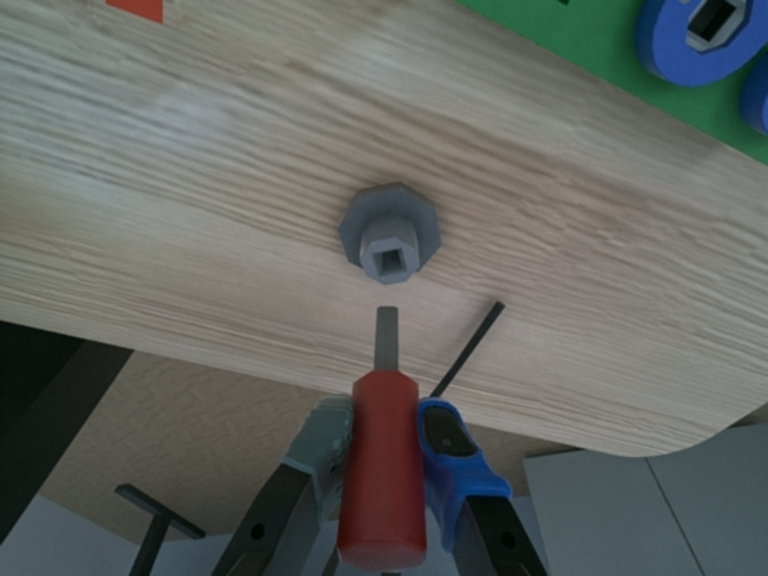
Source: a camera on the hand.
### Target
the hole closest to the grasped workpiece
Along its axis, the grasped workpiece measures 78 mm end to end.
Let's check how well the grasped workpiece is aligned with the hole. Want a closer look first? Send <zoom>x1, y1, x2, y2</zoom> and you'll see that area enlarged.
<zoom>290, 200, 490, 400</zoom>
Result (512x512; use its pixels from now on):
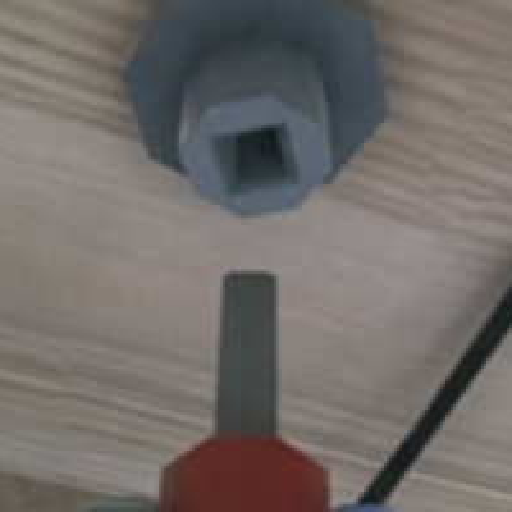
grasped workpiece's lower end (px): (250, 286)
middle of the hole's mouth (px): (255, 160)
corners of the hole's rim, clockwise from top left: (211, 137), (283, 124), (297, 182), (228, 194)
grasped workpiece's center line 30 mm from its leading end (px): (246, 456)
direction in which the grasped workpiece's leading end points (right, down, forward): [0.02, -0.63, 0.78]
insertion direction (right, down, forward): [0.02, -0.63, 0.77]
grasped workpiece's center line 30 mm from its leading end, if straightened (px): (246, 457)
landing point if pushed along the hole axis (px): (252, 149)
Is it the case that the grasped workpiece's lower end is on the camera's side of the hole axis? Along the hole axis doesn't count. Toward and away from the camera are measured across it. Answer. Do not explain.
yes
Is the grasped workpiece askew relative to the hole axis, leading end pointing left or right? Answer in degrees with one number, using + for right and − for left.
0.2
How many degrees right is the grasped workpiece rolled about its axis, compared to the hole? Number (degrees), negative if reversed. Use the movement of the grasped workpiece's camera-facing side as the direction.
12.1
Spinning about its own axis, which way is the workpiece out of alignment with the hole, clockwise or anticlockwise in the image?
It's out clockwise.
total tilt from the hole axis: 0.6°
